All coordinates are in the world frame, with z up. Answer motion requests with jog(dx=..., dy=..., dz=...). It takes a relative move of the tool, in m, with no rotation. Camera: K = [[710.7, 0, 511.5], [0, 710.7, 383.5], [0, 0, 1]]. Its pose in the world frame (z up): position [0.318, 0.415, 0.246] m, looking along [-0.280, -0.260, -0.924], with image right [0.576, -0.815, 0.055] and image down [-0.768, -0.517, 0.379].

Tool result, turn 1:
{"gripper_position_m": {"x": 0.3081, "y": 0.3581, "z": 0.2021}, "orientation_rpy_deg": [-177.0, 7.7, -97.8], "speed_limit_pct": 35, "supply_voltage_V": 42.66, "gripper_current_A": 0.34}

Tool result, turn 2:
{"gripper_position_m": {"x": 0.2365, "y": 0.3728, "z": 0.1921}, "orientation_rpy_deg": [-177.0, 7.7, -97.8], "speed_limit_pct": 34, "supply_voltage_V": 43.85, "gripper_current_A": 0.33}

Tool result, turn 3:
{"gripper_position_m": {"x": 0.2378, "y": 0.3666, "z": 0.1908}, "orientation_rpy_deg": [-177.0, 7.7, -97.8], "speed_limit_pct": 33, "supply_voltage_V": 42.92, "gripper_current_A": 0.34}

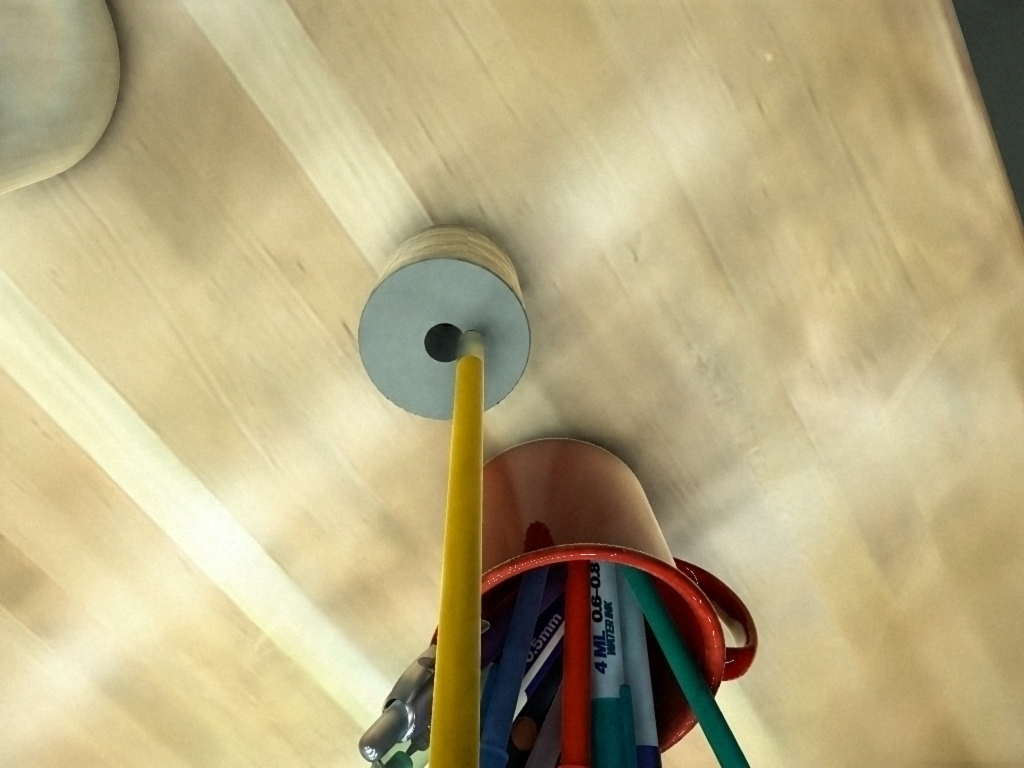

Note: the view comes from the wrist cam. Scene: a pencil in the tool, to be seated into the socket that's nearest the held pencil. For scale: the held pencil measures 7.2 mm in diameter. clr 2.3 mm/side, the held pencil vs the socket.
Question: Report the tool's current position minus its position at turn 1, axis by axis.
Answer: {"x": -0.0703, "y": 0.0085, "z": -0.0113}
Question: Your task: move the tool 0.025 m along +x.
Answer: jog(dx=0.0250, dy=0.0000, dz=0.0000)
